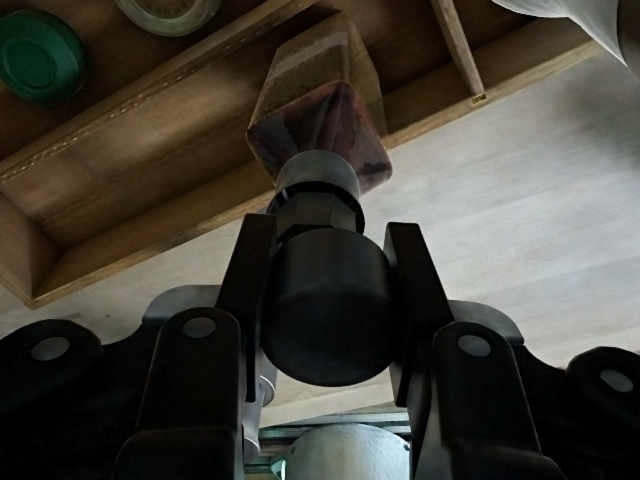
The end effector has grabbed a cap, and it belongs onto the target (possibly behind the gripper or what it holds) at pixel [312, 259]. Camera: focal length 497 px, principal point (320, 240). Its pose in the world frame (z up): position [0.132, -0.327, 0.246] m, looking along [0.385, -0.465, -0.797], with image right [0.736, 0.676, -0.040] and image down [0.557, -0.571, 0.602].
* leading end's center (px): (330, 279)
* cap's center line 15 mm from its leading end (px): (330, 329)
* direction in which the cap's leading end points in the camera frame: [0.02, -0.57, 0.82]
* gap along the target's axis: 1.3 cm
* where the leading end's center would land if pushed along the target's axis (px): (331, 243)
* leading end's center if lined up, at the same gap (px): (310, 295)
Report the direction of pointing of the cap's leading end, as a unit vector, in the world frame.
[0.01, -0.04, -1.00]
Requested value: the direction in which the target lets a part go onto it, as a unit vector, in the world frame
[0.00, 0.00, -1.00]
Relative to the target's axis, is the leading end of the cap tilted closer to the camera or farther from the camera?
farther
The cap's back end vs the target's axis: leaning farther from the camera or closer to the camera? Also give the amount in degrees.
closer, 2°
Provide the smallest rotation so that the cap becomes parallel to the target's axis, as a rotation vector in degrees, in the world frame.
[2, 1, 0]
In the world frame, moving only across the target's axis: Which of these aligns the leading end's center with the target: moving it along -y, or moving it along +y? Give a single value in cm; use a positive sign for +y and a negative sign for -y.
-0.7
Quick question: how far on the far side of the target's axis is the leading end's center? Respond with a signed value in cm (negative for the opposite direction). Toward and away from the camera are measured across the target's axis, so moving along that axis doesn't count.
-0.5
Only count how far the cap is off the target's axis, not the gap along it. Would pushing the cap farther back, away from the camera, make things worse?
No
